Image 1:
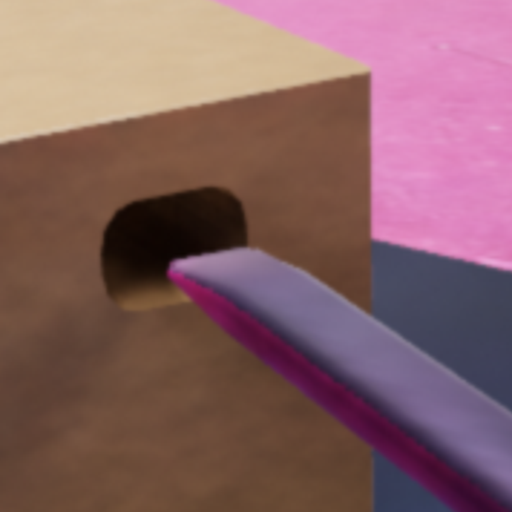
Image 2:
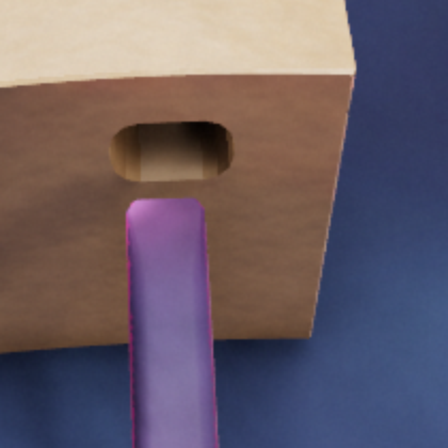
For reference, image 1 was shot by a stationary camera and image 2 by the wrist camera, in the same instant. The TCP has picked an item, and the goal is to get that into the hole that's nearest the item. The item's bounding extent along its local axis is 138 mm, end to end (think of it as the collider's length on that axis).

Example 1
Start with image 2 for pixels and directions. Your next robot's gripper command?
Move the item 1.8 mm to the far side. Then guide it straight in.
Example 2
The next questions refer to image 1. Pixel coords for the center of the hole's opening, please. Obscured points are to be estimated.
(174, 249)
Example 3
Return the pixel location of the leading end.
(206, 259)
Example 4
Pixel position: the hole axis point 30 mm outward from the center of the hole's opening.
(355, 369)
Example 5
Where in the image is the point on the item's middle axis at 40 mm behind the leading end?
(483, 461)
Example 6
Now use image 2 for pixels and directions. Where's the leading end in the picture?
(165, 201)
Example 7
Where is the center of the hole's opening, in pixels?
(172, 152)
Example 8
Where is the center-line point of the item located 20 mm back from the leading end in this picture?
(172, 372)
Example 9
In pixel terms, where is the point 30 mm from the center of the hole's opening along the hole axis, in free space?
(184, 394)
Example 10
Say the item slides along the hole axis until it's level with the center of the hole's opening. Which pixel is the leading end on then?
(162, 141)
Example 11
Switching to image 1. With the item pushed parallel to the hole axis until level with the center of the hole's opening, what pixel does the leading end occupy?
(162, 230)
